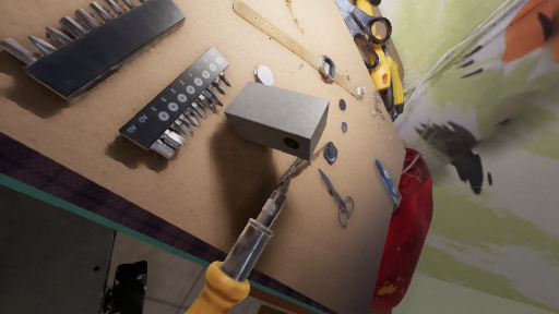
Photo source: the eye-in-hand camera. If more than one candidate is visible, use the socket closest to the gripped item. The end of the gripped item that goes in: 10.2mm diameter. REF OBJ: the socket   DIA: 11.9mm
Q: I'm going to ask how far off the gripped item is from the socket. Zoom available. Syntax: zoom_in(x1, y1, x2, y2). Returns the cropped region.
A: zoom_in(230, 110, 360, 240)
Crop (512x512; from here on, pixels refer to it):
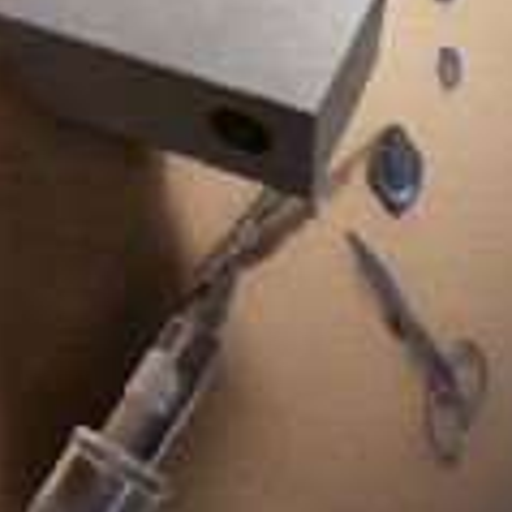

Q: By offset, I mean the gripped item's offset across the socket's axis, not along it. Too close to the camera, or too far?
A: Too far.

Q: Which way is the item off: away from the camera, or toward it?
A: away

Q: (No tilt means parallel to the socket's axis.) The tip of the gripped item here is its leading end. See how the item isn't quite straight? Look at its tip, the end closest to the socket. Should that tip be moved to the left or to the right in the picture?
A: Left

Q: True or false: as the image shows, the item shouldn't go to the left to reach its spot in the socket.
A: False

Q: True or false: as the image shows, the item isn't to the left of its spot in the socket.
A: True

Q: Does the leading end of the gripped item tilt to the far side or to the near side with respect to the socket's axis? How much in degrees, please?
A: Near side, 7°

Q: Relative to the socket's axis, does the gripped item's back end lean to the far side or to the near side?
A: Far side
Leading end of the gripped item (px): (239, 262)
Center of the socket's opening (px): (240, 132)
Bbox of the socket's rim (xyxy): [208, 108, 272, 153]
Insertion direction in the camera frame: [0.44, -0.79, 0.41]
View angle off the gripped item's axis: 76°
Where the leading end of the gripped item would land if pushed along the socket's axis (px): (272, 198)
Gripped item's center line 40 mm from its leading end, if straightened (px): (135, 473)
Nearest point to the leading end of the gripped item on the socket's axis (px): (202, 201)
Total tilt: 8°
